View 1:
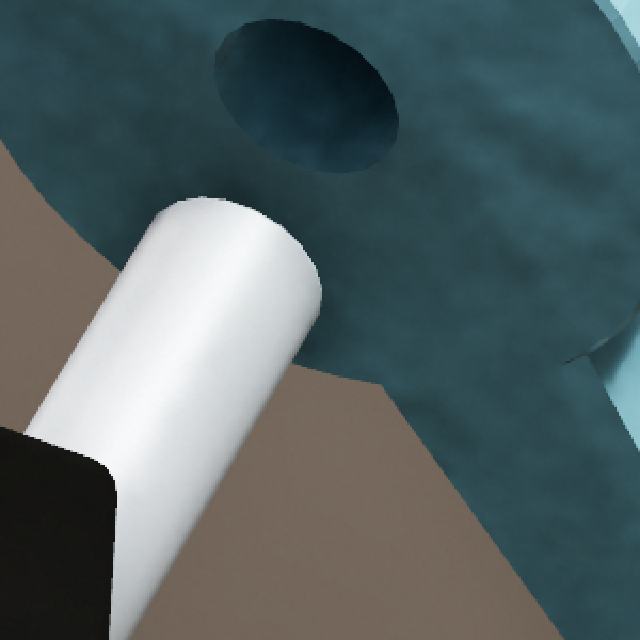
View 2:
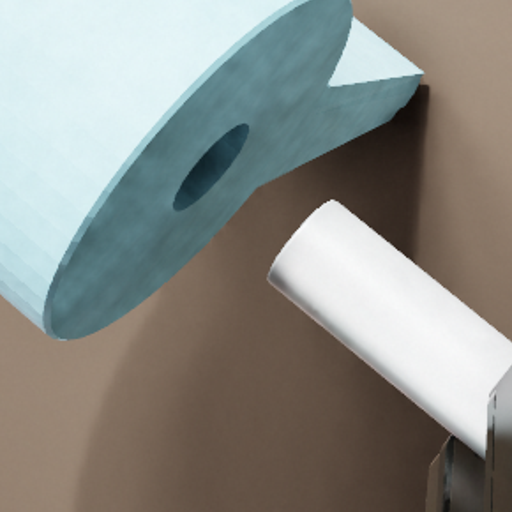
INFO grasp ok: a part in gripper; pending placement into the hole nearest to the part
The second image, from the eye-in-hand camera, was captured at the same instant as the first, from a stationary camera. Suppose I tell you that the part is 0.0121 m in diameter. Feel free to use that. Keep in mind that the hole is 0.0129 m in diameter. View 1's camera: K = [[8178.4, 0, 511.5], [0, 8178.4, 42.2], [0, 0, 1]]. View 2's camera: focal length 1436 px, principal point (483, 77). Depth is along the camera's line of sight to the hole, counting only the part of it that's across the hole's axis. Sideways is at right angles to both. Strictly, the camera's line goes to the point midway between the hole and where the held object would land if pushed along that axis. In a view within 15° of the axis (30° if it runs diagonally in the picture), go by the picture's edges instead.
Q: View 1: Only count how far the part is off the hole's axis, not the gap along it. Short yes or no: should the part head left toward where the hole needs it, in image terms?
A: Yes
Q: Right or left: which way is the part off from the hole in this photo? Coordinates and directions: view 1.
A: It's off to the right.
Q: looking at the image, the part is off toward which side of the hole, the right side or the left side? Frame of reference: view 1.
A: the right side
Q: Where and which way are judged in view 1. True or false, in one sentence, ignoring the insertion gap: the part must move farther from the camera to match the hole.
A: False, it must not move farther from the camera.
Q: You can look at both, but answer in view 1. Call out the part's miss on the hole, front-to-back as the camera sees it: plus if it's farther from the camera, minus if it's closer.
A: +2.9 mm
